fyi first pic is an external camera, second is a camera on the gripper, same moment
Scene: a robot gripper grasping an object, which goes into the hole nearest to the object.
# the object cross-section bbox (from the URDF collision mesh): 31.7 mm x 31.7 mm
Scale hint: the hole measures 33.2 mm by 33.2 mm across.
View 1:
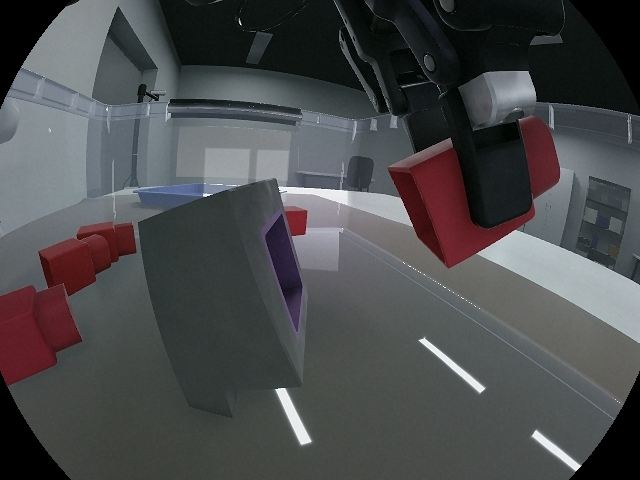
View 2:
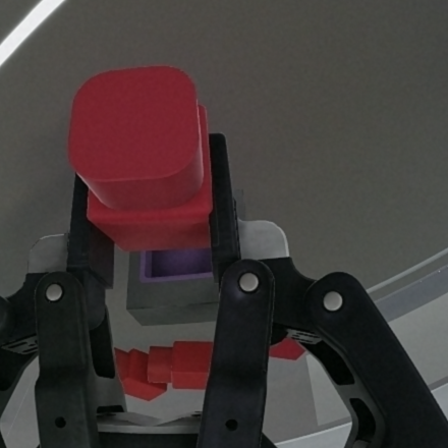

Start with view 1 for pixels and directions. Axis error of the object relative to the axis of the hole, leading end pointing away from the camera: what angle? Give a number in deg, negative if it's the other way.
10
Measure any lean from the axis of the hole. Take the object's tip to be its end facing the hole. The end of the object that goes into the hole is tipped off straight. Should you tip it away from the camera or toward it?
toward
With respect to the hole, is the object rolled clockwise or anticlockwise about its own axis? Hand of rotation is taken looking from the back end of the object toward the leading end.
Clockwise
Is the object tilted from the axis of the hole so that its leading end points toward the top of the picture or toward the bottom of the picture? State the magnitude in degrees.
13 degrees down
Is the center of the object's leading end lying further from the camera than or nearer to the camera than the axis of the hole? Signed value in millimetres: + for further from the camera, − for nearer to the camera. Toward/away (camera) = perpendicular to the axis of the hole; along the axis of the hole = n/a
-6.6
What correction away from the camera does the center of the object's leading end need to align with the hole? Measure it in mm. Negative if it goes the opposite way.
6.6
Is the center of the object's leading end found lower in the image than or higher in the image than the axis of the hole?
Higher
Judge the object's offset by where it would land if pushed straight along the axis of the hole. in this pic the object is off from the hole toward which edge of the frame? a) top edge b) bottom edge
a
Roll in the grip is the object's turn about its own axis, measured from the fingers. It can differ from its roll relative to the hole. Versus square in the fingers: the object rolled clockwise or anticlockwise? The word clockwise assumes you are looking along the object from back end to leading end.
Clockwise
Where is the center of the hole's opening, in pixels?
[288, 267]
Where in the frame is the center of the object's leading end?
[415, 211]
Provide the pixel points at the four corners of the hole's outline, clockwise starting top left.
[282, 212], [302, 285], [297, 334], [264, 236]
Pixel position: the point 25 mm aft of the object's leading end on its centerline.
[474, 181]
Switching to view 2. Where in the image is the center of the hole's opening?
[181, 242]
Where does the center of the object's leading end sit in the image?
[166, 205]
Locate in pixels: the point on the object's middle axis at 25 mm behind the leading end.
[155, 177]
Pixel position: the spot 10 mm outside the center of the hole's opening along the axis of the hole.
[176, 231]
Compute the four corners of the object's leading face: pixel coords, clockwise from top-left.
[122, 166], [209, 160], [215, 247], [120, 251]
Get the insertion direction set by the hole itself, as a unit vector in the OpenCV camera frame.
[0.24, 0.64, 0.73]
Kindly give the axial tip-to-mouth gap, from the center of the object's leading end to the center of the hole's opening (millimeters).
45.9
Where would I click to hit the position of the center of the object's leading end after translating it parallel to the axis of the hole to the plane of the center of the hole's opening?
[188, 261]
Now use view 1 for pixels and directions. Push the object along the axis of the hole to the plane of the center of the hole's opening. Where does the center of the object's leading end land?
[278, 242]
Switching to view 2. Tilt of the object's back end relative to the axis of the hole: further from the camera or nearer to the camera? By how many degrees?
16 degrees nearer
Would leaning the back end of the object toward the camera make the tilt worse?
Yes
